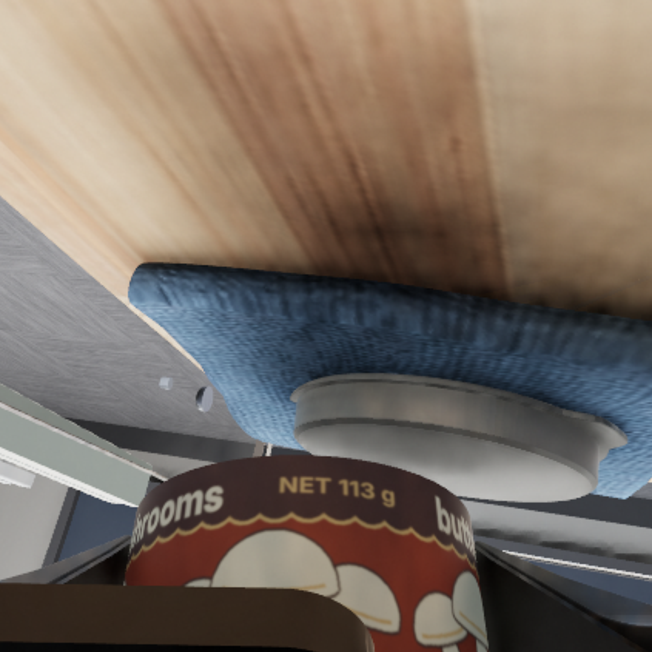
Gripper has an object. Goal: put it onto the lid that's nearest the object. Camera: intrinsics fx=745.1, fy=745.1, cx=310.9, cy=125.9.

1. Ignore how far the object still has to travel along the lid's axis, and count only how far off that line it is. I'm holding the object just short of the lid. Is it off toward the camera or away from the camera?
It's off toward the camera.

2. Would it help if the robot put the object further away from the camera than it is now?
Yes

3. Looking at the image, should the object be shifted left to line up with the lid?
No

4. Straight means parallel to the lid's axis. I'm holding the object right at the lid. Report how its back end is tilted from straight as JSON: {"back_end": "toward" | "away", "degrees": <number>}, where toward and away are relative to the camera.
{"back_end": "toward", "degrees": 14}

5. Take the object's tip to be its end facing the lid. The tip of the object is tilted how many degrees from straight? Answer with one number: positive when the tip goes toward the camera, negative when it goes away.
-14°

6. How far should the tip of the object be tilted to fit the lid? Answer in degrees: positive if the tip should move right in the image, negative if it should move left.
+10°
